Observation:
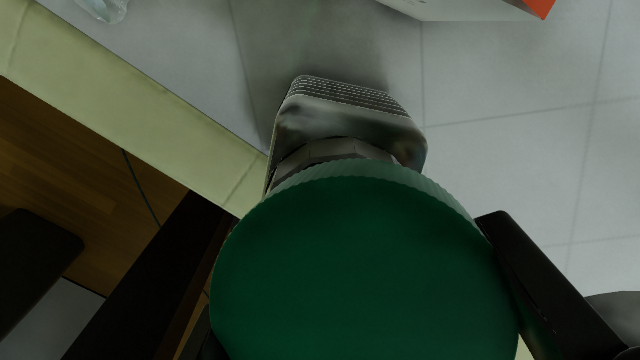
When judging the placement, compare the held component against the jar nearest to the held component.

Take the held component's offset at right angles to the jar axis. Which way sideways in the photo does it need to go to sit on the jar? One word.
left
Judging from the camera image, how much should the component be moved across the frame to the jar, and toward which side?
3.3 mm toward the left
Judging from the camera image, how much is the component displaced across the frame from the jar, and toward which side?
3.3 mm toward the right
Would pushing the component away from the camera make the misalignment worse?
No
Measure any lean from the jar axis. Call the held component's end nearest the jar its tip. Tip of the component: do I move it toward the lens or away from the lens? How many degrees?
Toward the lens, 14°
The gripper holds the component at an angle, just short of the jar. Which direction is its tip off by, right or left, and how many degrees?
Right, 7 degrees
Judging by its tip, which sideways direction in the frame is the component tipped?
Right
